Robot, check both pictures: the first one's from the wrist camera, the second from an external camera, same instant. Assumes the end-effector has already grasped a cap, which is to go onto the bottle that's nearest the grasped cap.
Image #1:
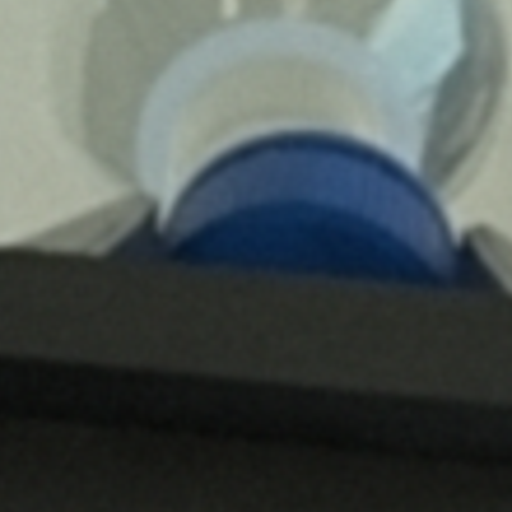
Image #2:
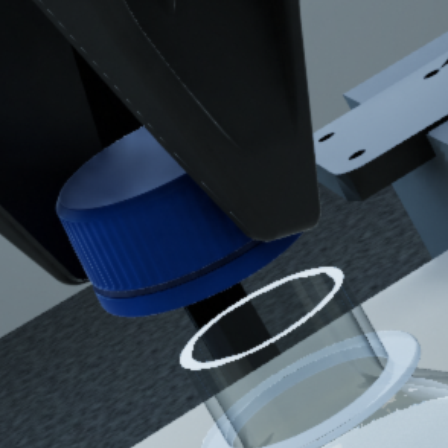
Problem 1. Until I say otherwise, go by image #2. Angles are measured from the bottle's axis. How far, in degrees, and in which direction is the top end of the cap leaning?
3° to the right
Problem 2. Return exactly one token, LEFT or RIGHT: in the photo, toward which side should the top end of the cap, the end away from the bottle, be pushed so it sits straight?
LEFT
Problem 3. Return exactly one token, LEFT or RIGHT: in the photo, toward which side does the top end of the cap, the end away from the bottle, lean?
RIGHT
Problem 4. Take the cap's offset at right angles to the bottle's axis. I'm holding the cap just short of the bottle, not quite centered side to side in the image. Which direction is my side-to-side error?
Leftward.
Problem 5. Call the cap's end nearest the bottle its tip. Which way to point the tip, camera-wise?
Toward the camera.
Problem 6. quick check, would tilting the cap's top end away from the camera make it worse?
no
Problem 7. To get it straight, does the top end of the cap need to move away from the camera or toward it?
Away
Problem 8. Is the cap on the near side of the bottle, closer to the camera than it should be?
No
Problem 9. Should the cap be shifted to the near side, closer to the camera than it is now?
Yes
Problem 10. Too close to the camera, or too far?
Too far.
